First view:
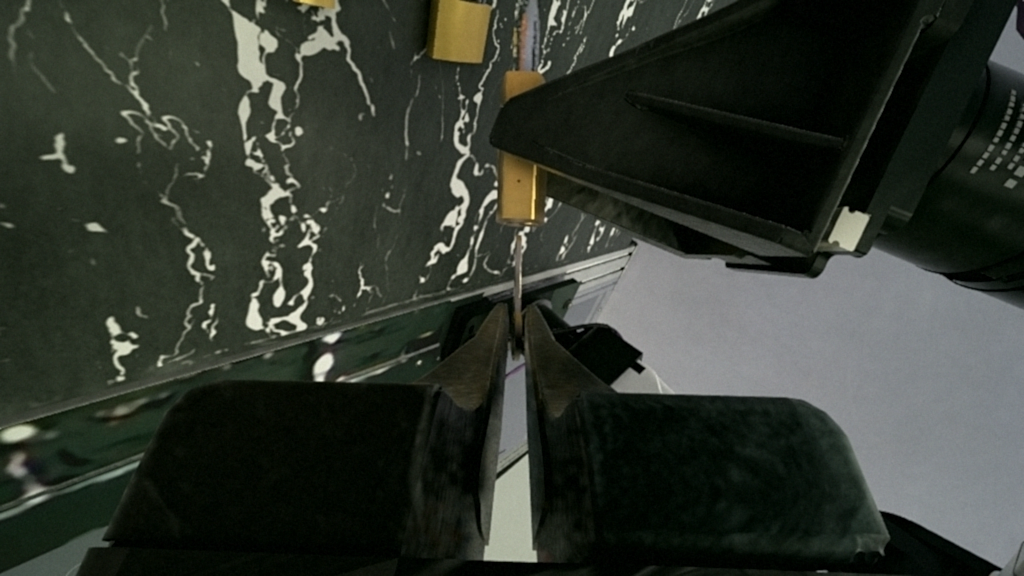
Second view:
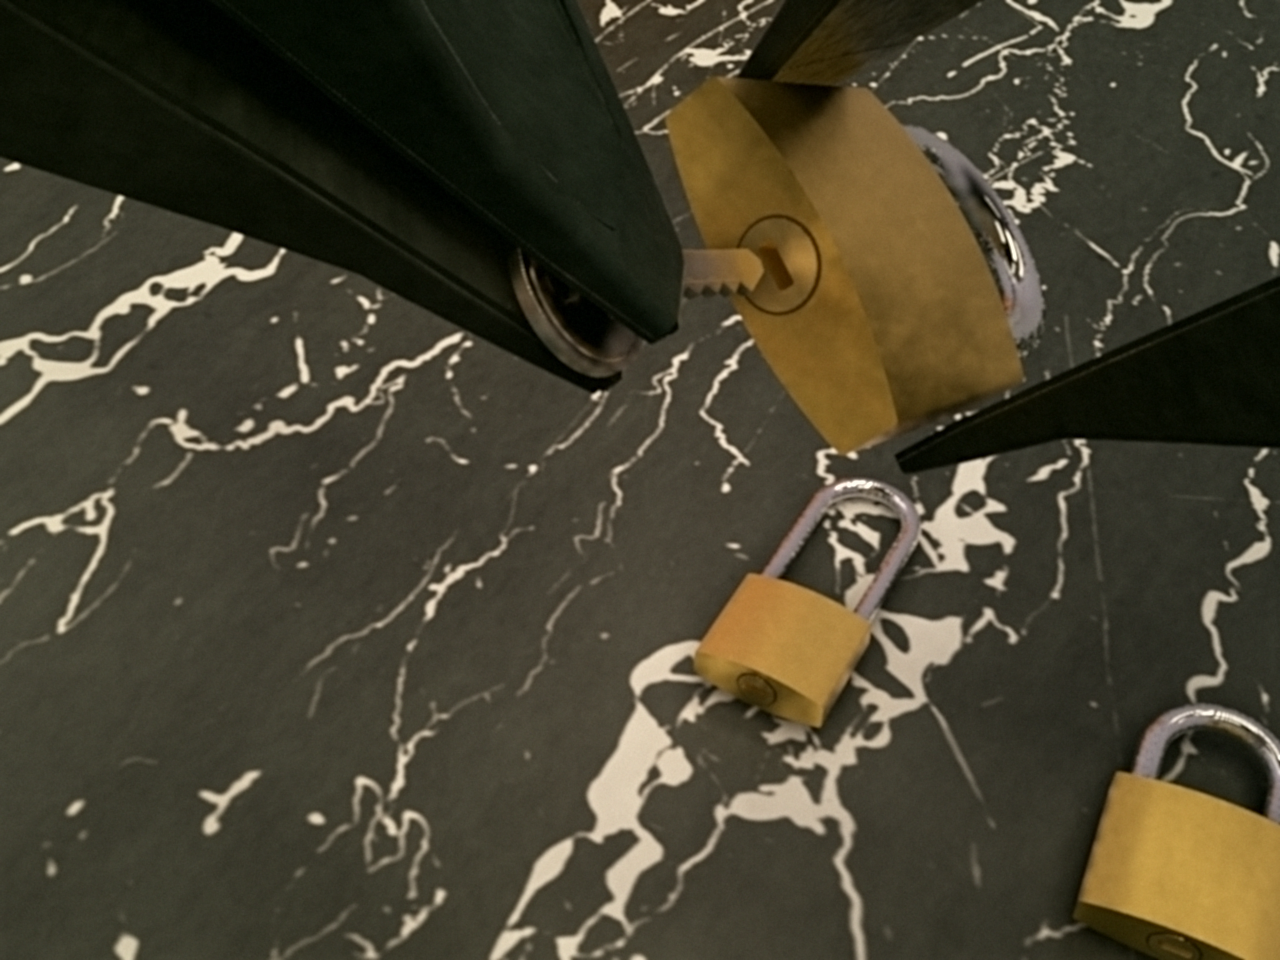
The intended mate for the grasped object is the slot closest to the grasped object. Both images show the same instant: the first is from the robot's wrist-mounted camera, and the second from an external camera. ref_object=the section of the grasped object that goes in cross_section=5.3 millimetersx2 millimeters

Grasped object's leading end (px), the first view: [518, 235]
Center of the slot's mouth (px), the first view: [520, 224]
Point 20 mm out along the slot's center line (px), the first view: [518, 284]
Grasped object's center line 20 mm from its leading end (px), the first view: [517, 295]
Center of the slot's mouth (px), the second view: [776, 265]
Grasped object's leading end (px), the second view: [756, 266]
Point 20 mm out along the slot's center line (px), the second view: [680, 278]
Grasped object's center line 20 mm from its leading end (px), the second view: [655, 272]
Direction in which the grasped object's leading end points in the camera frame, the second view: [0.60, -0.15, 0.79]
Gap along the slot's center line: 3.6 mm
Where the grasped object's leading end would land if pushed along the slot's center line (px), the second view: [771, 264]
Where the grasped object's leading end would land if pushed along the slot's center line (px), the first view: [519, 224]

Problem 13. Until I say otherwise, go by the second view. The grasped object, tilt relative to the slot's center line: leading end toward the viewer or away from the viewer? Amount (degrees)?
0°

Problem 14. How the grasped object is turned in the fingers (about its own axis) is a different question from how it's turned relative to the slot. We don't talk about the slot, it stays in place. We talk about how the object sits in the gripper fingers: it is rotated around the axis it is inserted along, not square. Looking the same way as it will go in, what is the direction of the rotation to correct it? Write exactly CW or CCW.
CCW

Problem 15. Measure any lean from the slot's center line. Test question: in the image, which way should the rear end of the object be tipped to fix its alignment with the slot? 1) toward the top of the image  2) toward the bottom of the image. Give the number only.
2

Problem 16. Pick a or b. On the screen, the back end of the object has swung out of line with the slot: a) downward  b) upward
b

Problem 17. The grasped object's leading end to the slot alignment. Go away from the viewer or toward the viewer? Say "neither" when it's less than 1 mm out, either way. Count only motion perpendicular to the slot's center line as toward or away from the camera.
neither

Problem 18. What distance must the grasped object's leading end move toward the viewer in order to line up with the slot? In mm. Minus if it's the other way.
0.6

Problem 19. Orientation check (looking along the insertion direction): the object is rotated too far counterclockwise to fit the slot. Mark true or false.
False

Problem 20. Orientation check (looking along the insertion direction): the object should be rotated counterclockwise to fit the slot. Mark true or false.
True
